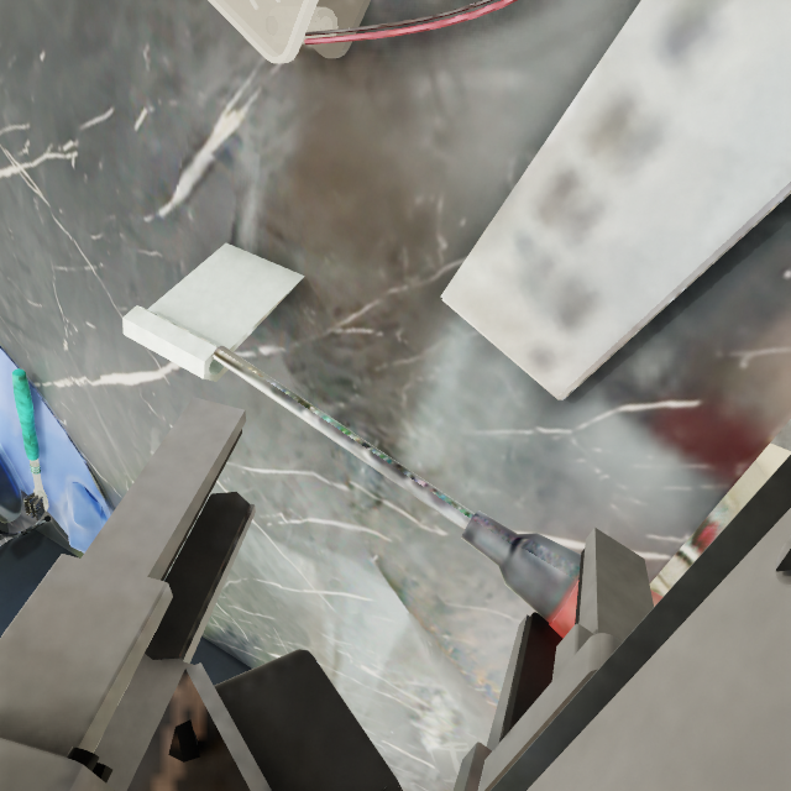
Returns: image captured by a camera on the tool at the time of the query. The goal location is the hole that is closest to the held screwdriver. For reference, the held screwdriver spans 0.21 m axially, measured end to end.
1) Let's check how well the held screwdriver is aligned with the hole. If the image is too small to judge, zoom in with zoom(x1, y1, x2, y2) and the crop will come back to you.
zoom(150, 270, 280, 400)
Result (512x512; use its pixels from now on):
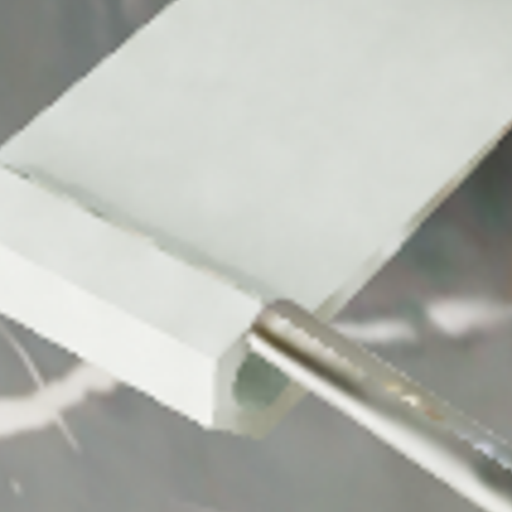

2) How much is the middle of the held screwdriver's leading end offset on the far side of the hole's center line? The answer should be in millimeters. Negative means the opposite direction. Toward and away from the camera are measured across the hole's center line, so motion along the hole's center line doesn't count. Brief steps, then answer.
Leading end at (268, 321), hole at (264, 374)
Gap along the axis ≈ 2.0 mm
Pushed straight in, it lands at (252, 313)
Its miss has a component of 41.2 px to the near side
Scale that way ≈ 7.81 px/mm
Offset = 41.2 / 7.81 = 5.3 mm
Answer: -5.3

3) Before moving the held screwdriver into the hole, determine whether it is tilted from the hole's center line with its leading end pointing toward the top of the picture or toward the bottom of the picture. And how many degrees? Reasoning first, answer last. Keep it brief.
Leading end at (268, 321)
20 mm back along its center line: (441, 442)
If it were straight, that would be at (448, 416)
The difference has a component of 26.5 px toward the bottom of the picture
At about 12.54 px/mm, that's 26.5 / 12.54 = 2.1 mm
Its tail end leans asin(2.1 / 20) = 6° that way, so its leading end points toward the top of the picture
Answer: up, 6 degrees

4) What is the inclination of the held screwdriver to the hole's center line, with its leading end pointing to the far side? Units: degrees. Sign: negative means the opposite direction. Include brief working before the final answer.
Leading end at (268, 321)
20 mm back along its center line: (441, 442)
If it were straight, that would be at (448, 416)
The difference has a component of 8.6 px to the far side
At about 7.22 px/mm, that's 8.6 / 7.22 = 1.2 mm
Its tail end leans asin(1.2 / 20) = 3° that way, so its leading end points to the near side
Answer: -3
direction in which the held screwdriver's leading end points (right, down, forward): [-0.79, -0.51, 0.33]
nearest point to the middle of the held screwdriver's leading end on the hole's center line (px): (280, 383)
